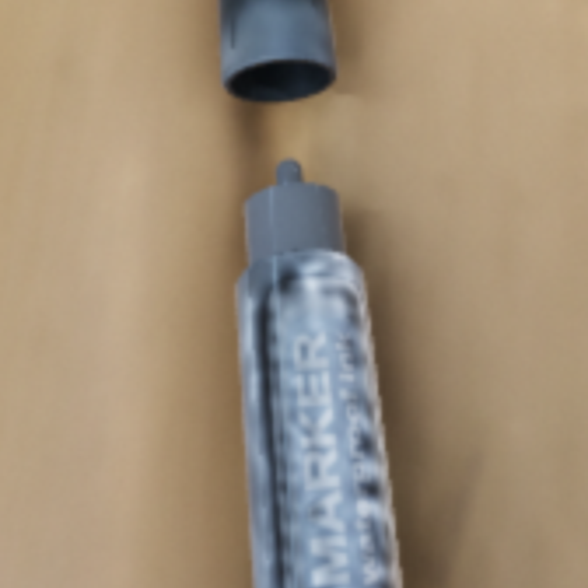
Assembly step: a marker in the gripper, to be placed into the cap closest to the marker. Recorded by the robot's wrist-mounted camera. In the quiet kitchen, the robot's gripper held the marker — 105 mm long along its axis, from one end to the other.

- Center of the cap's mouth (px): (280, 81)
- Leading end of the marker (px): (288, 159)
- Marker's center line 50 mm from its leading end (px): (318, 498)
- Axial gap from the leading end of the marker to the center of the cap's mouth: 1.34 cm
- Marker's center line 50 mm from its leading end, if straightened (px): (320, 505)
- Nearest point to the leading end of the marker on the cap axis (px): (288, 161)
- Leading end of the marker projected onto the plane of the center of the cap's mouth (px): (280, 80)

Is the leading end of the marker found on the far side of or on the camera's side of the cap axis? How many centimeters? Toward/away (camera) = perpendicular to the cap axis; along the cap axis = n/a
Camera's side, 0.06 cm

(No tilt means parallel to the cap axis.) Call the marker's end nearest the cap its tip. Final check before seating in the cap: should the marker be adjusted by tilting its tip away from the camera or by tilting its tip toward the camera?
It should be adjusted by tilting its tip 6° toward the camera.

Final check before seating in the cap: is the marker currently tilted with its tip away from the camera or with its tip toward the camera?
It is tilted with its tip 6° away from the camera.
